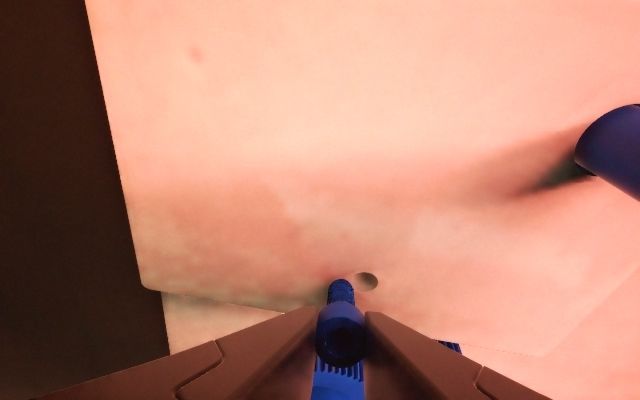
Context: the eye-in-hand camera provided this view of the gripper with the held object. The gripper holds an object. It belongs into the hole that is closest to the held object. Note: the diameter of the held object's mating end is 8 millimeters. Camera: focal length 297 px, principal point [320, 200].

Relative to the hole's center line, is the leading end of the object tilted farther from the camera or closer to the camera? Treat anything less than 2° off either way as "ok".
Farther
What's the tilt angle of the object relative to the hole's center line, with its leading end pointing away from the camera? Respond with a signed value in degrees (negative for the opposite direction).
25
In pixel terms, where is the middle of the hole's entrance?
[363, 282]
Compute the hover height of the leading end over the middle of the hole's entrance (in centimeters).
0.4
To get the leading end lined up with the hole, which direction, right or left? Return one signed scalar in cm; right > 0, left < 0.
0.7
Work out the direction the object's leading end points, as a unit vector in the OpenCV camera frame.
[0.07, -0.12, 0.99]
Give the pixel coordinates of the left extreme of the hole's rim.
[350, 282]
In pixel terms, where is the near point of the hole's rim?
[363, 272]
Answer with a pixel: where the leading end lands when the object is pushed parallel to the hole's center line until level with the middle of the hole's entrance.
[341, 282]
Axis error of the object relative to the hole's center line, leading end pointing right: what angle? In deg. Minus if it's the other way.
-1
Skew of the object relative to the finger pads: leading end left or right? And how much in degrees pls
0°
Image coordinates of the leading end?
[341, 291]
